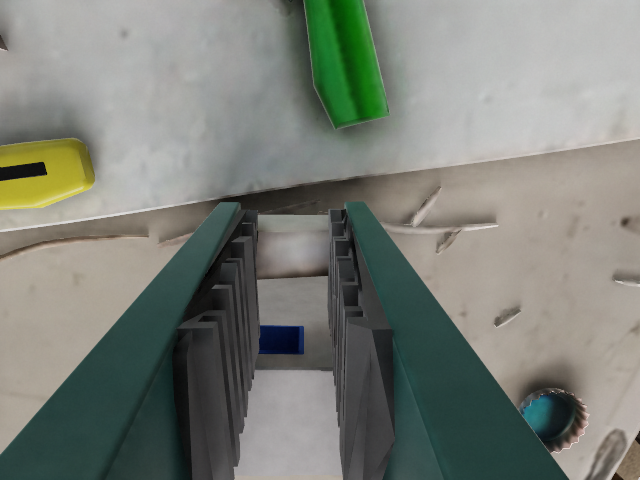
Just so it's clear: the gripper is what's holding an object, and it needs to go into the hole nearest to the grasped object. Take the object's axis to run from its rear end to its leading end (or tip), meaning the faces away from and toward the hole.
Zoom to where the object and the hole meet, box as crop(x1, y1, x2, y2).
crop(150, 180, 450, 480)
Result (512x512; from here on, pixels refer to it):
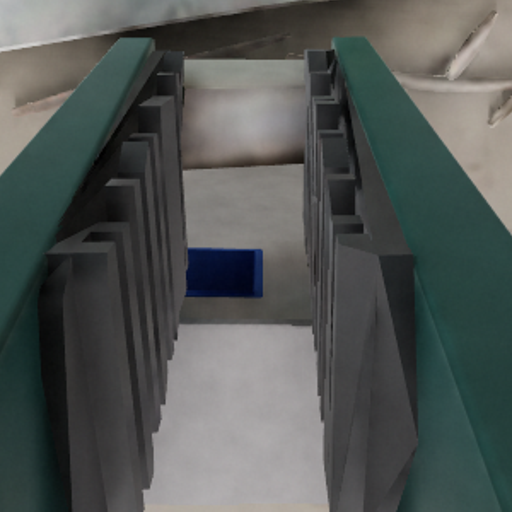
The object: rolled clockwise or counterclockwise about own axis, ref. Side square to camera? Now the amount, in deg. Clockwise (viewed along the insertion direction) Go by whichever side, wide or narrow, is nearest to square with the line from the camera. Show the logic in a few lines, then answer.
Across its leading end, its midline runs from (174, 152) to (318, 145)
Square to the camera, that would run from (174, 148) to (319, 149)
So it's rolled about 7° counterclockwise
=> 7° counterclockwise
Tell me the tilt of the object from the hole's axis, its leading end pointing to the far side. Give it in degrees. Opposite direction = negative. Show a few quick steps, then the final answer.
If it were straight, the object would be seen about 73° from end-on
It's seen about 65° from end-on
Its rear end leans 73 - 65 = 8° to the near side, so its leading end points to the far side
=> 8
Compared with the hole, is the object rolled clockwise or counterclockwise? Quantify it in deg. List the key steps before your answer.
Across its leading end, its midline runs from (174, 152) to (318, 145)
Matched to the hole, that would run from (174, 147) to (319, 149)
So it's rolled about 8° counterclockwise
=> 8° counterclockwise
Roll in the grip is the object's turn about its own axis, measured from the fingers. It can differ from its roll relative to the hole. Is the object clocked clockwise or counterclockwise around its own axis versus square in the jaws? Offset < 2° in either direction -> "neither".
counterclockwise
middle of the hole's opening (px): (179, 270)
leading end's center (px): (247, 148)
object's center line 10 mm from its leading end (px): (248, 72)
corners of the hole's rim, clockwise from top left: (113, 248), (255, 250), (254, 295), (91, 293)
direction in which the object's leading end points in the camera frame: [-0.03, 0.93, 0.36]
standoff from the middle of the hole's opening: 17.0 mm
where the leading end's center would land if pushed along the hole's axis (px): (244, 273)
